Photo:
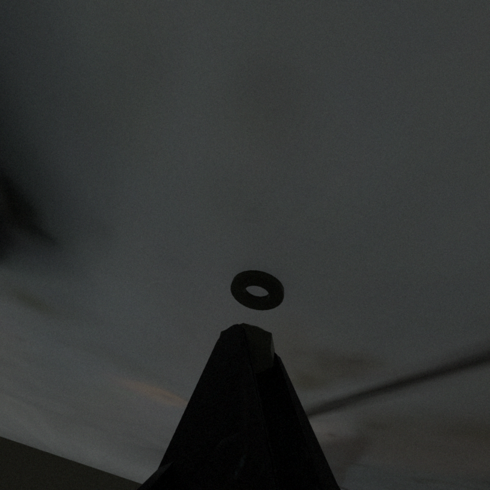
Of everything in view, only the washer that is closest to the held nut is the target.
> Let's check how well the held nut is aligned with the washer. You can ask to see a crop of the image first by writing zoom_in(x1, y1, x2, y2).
zoom_in(210, 250, 320, 360)
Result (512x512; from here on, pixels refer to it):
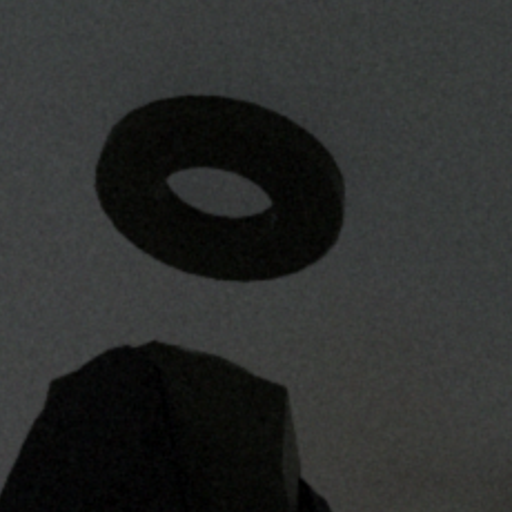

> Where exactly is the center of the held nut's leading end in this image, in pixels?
(179, 411)

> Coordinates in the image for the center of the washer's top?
(215, 208)

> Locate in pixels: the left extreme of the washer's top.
(92, 179)

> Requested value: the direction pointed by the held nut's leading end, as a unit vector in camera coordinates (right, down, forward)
[0.14, -0.59, 0.80]

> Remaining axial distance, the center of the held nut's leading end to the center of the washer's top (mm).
14.3 mm

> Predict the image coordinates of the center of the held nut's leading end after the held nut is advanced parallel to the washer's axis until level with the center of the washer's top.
(219, 223)

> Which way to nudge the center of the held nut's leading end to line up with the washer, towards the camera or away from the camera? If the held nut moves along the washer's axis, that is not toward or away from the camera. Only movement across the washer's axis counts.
towards

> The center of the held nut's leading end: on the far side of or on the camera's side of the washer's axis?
far side

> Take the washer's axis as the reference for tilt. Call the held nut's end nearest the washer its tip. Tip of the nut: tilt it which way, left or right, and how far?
3.3° to the right

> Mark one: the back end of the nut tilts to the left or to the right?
right

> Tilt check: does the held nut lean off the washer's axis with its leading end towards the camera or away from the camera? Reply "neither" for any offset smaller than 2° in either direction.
away

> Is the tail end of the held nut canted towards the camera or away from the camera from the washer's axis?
towards
